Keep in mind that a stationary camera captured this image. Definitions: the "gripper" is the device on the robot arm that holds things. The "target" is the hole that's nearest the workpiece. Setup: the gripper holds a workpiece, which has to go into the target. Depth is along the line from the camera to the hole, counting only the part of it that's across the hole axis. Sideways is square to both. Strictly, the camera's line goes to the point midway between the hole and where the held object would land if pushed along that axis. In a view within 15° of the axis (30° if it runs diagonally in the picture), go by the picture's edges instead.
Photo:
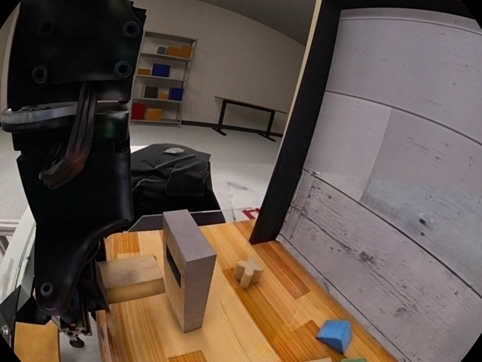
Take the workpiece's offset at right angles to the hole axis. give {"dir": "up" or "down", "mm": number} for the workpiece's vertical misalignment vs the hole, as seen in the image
{"dir": "down", "mm": 2.4}

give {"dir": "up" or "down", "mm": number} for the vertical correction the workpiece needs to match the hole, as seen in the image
{"dir": "up", "mm": 2.4}

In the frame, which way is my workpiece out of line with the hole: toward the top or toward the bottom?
bottom
